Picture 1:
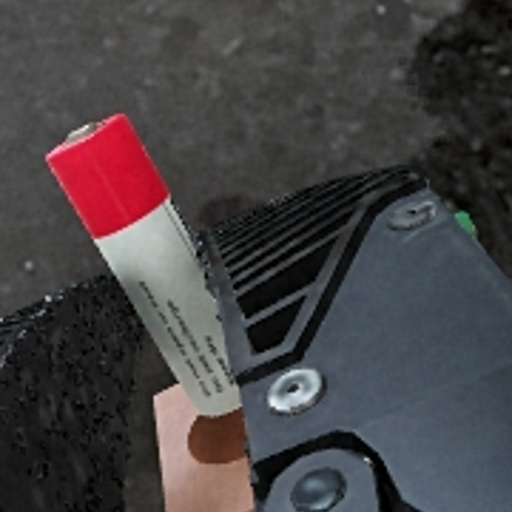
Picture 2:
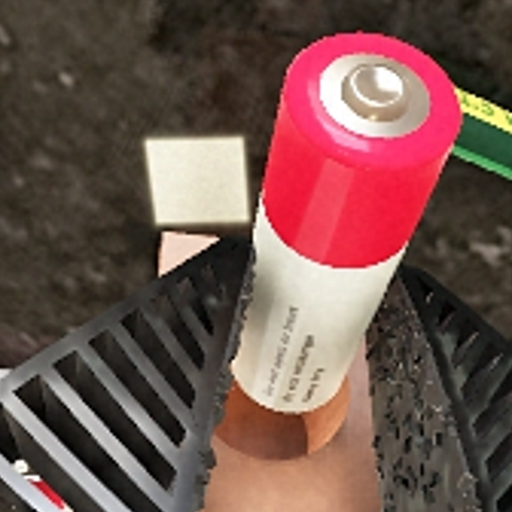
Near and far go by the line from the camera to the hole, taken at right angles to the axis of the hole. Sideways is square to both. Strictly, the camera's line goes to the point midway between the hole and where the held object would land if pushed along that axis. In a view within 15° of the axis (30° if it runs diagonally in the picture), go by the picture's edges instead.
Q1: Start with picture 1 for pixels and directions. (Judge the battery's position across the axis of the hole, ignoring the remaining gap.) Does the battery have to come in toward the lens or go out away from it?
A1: in
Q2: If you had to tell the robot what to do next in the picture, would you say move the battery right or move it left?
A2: I'd say move it left.
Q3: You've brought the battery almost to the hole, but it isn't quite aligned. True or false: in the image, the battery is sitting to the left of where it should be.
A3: False
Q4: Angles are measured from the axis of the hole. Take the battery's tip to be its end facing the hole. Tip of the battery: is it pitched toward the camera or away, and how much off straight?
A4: Toward, 6.1°
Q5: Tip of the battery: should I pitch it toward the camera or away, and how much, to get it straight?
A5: Away, 6.1°
